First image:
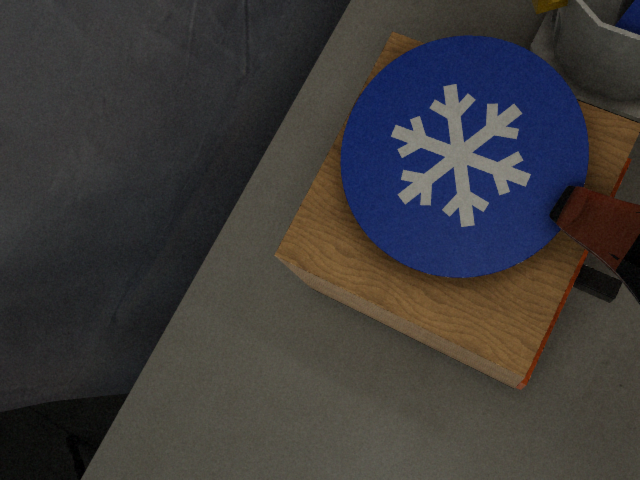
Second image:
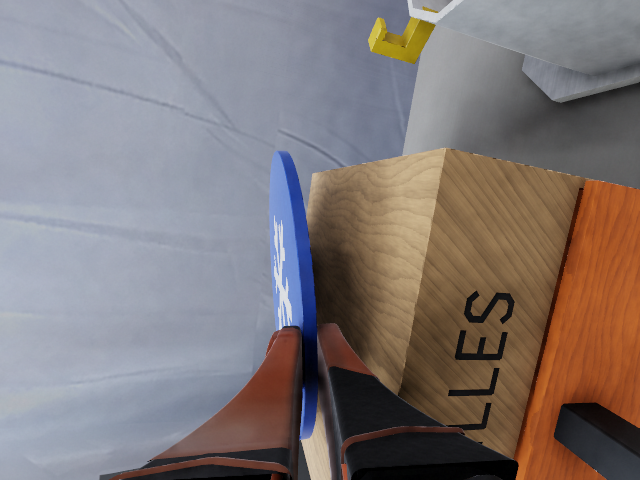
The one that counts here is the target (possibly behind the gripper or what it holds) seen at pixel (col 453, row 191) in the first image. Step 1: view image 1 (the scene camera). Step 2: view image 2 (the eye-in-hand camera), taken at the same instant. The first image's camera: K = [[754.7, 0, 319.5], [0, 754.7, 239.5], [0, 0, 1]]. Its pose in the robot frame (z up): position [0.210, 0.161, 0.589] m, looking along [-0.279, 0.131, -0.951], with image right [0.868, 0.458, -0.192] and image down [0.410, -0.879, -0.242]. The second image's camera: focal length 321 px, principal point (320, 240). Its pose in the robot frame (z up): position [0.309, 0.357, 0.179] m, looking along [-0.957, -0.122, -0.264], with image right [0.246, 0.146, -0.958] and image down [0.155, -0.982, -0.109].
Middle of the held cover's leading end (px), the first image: (459, 156)
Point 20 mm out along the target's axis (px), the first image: (452, 181)
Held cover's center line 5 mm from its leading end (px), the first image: (458, 154)
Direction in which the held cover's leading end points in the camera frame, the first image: [0.29, 0.09, 0.95]
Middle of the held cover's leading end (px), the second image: (289, 286)
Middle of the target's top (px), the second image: (324, 316)
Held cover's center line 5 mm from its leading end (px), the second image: (280, 287)
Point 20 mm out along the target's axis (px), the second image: (290, 315)
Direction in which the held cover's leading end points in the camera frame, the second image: [0.97, -0.06, 0.22]
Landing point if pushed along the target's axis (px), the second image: (327, 289)
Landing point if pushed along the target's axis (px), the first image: (460, 168)
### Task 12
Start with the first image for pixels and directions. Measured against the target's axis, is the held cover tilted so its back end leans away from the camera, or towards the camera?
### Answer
Towards
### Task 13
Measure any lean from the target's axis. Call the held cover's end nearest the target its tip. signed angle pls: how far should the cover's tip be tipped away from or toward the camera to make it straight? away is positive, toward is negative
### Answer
-8°
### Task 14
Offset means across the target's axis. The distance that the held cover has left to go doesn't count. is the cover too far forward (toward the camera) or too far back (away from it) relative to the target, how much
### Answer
too far back, 15.1 mm
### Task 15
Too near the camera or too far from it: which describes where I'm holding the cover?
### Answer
Too far from it.
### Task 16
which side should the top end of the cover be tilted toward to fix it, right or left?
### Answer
right
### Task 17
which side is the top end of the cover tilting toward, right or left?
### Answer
left
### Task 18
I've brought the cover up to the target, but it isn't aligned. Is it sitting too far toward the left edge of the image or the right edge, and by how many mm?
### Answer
The right edge, 5.0 mm
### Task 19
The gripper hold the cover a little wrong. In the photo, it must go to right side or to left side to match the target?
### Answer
Left side
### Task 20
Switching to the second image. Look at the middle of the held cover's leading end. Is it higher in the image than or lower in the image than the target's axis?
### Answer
Higher
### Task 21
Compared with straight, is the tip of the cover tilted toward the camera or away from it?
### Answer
The tip is tilted 4° toward the camera.
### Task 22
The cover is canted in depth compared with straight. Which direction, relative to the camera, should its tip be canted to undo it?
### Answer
Away from the camera
